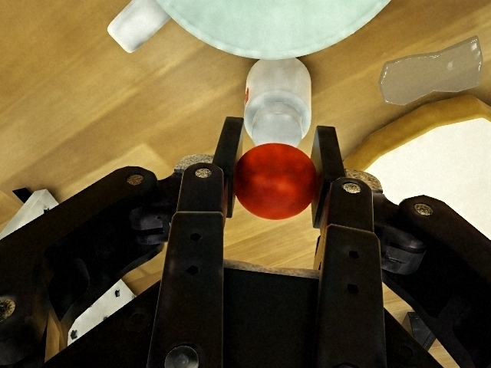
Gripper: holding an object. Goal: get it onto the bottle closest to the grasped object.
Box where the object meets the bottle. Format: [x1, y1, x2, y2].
[190, 40, 380, 230]
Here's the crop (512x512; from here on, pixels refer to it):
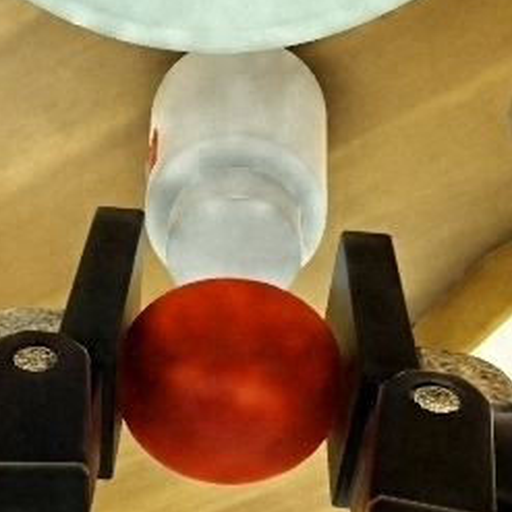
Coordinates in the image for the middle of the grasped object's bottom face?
(229, 370)
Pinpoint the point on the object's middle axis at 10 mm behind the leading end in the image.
(226, 417)
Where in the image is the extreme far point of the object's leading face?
(226, 453)
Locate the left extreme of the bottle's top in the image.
(163, 256)
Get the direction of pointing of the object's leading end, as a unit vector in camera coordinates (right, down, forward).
[0.10, -0.61, 0.79]
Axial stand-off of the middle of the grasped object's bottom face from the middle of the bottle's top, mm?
31.7 mm
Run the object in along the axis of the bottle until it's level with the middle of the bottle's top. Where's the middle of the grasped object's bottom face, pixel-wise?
(233, 244)
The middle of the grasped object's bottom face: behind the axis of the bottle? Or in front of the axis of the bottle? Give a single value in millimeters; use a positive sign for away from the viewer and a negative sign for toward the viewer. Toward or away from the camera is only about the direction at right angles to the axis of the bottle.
-2.6
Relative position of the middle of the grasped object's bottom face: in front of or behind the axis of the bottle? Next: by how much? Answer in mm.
2.6 mm in front
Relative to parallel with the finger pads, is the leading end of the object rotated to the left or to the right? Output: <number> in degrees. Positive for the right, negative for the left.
-0.3
